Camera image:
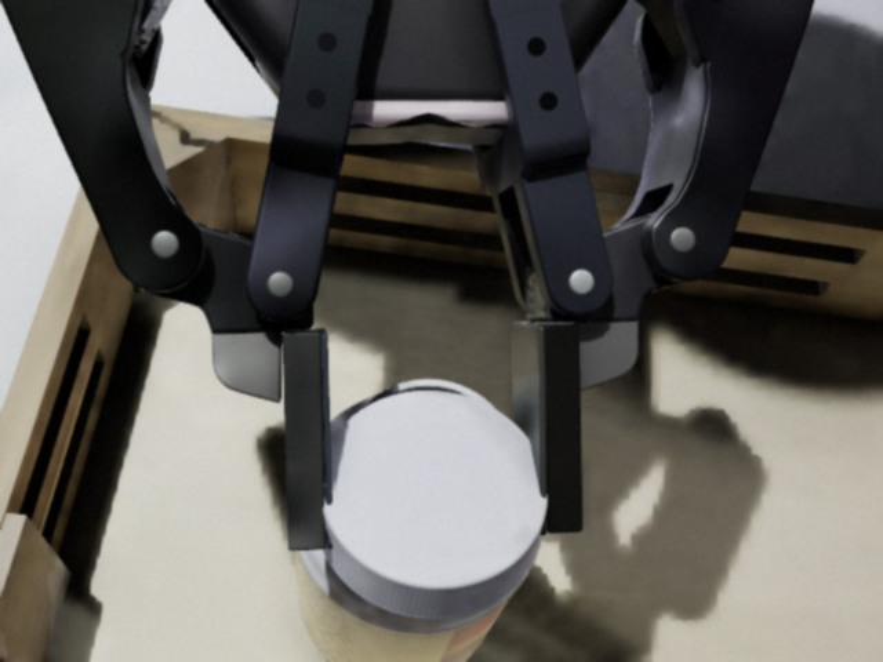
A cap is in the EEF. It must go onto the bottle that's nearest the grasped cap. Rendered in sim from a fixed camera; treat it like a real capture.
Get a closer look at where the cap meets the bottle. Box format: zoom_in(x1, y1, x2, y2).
zoom_in(100, 172, 590, 662)
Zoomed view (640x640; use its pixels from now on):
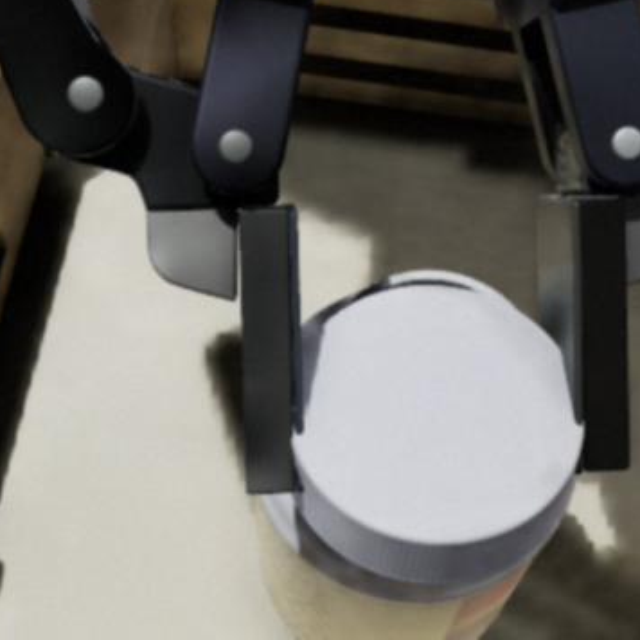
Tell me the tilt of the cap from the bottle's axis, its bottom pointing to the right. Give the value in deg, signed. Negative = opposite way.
4
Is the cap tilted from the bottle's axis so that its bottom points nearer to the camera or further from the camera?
Nearer
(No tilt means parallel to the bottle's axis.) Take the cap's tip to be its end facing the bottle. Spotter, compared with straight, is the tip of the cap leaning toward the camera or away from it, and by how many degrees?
Toward the camera, 10°
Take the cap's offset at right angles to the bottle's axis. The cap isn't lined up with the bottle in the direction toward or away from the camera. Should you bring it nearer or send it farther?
Farther
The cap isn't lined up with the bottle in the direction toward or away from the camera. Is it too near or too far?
Too near
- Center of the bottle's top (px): (433, 371)
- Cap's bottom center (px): (429, 447)
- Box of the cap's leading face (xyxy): [282, 327, 573, 585]
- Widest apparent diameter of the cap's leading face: 291 px
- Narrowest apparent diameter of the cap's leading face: 256 px
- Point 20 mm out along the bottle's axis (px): (449, 314)
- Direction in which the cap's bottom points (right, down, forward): [-0.09, 0.65, 0.75]
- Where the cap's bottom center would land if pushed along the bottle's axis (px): (421, 474)
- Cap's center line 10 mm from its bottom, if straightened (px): (437, 421)
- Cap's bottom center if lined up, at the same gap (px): (442, 339)
